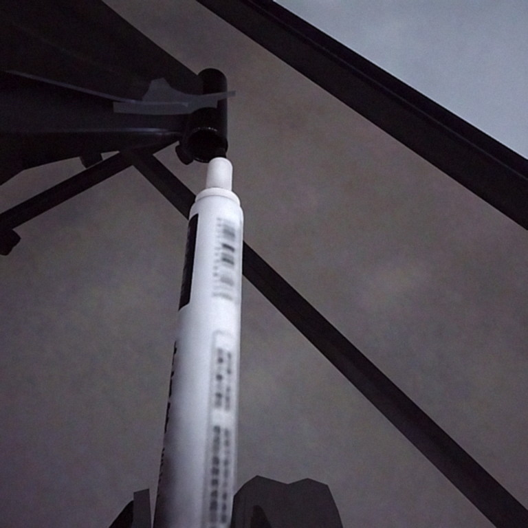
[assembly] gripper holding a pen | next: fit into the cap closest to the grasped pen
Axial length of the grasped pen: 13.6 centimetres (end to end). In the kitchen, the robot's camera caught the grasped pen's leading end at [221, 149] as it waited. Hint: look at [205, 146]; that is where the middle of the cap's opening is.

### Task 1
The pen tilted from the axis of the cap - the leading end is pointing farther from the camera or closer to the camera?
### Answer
closer
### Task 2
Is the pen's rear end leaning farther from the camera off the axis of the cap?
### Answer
yes
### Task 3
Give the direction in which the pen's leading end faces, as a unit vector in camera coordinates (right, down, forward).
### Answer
[0.00, -0.81, 0.58]
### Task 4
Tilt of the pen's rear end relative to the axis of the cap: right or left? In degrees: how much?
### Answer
0 deg
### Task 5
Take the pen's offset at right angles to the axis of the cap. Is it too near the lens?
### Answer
Yes
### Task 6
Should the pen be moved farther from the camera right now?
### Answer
Yes
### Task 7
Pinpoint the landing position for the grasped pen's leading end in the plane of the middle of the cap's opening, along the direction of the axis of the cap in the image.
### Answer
[221, 142]
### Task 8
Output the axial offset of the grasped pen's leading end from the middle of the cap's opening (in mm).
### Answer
3.0
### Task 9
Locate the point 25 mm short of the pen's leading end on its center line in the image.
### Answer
[217, 208]
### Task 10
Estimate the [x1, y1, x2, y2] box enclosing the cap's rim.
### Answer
[186, 130, 223, 160]
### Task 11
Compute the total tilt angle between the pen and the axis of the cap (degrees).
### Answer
3
